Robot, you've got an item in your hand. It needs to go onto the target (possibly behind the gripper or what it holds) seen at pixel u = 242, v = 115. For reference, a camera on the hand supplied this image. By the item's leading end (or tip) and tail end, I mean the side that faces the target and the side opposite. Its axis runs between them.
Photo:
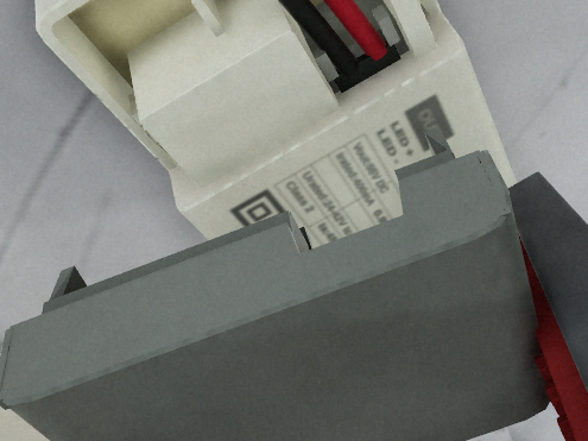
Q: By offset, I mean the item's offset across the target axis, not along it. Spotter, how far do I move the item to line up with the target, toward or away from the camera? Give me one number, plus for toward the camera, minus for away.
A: +2.5 mm
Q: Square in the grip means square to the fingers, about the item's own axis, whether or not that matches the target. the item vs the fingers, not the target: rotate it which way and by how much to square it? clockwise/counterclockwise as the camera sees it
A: counterclockwise, 14°
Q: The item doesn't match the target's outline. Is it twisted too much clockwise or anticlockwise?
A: clockwise
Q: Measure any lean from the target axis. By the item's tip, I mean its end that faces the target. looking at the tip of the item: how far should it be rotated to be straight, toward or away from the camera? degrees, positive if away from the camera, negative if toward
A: -5°
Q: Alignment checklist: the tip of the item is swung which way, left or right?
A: right
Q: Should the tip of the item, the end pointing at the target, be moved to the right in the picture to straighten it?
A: No
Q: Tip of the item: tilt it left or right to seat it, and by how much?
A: Left by 6°
